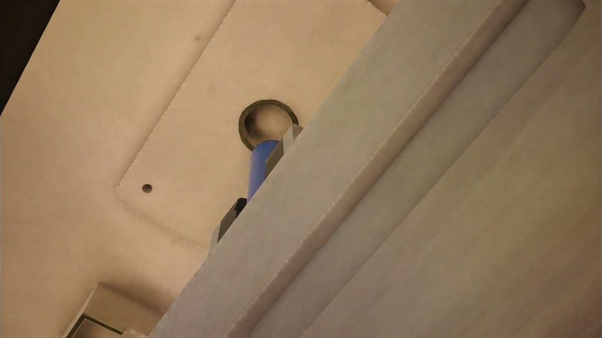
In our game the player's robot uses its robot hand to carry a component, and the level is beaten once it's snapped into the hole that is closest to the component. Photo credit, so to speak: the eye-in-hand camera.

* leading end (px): [272, 160]
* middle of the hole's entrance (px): [268, 128]
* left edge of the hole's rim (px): [243, 128]
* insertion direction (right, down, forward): [-0.05, -0.40, 0.92]
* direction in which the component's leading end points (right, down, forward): [-0.06, -0.41, 0.91]
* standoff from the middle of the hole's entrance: 5.6 mm
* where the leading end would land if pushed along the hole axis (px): [272, 154]
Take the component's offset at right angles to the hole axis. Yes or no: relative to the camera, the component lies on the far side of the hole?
Yes
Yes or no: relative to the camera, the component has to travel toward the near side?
Yes
